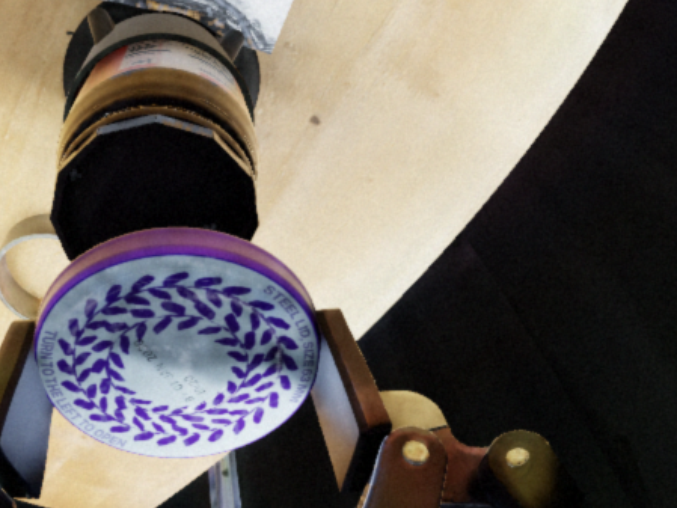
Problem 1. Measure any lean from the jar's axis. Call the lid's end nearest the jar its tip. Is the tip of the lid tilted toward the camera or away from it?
away
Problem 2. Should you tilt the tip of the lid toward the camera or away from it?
toward
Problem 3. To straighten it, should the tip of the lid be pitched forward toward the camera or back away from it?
The tip should be pitched forward toward the camera.
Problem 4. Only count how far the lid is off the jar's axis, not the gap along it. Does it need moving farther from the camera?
No.
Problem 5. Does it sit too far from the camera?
Yes.
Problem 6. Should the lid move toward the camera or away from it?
toward
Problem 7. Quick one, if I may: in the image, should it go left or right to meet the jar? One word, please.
left
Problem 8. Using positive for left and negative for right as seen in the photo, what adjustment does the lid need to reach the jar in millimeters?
+6.8 mm
